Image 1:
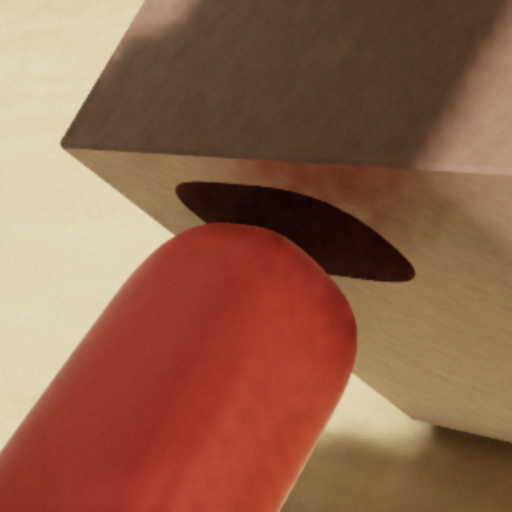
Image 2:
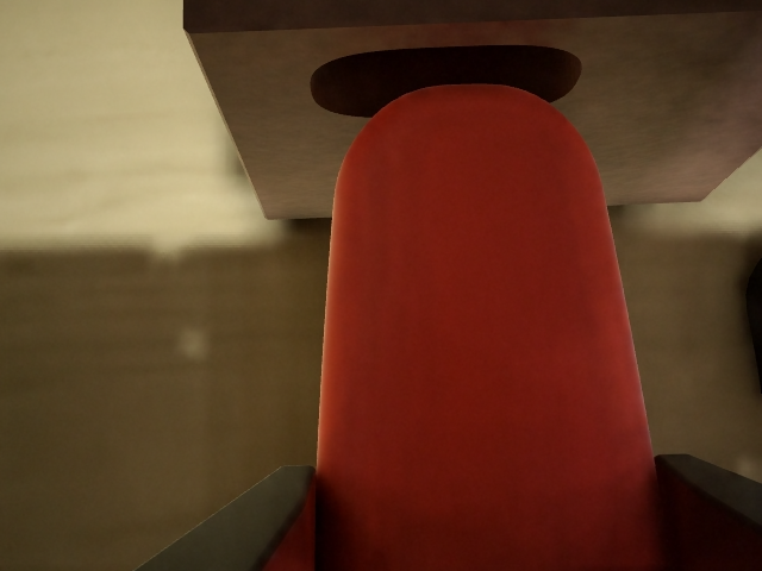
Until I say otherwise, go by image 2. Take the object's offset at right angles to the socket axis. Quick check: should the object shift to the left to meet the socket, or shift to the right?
It should shift to the left.
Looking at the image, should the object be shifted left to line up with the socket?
Yes
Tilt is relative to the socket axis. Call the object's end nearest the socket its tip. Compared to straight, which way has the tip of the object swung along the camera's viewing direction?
Away from the camera
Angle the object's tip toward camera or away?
toward
